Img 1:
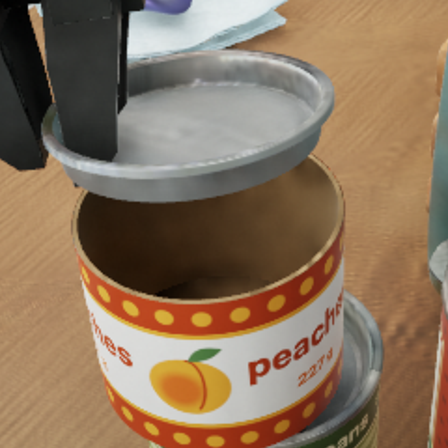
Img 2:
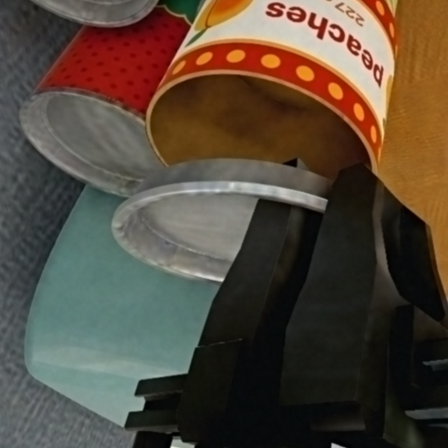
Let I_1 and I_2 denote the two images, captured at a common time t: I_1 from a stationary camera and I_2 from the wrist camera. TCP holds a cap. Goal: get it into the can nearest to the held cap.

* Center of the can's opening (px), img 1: (205, 210)
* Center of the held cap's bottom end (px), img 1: (189, 140)
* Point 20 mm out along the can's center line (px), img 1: (198, 141)
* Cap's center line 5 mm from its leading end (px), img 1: (186, 120)
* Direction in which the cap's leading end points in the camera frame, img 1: [0.15, 0.83, 0.53]
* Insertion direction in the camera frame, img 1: [0.14, 0.72, 0.68]
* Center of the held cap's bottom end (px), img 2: (255, 217)
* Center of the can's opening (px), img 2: (261, 158)
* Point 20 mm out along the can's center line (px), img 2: (239, 218)
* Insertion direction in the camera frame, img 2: [0.18, -0.78, 0.60]
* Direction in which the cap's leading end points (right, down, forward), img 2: [0.05, -0.86, 0.50]
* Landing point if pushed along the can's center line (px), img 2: (273, 162)
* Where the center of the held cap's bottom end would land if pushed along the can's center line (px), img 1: (196, 202)

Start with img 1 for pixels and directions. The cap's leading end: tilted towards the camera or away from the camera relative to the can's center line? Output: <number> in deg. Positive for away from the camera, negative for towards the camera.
-11

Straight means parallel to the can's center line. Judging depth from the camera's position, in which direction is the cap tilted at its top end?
Away from the camera's position

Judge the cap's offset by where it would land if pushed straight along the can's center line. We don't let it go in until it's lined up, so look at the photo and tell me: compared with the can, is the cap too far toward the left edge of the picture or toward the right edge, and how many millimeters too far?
Toward the left edge, 2.0 mm

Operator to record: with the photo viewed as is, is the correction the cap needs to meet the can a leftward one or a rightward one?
Rightward

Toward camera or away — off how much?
3.2 mm away from the camera.

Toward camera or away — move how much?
3.2 mm toward the camera.

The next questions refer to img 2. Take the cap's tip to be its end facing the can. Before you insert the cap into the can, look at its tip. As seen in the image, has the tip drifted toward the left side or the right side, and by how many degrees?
The left side, 9 degrees

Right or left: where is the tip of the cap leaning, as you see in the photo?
left
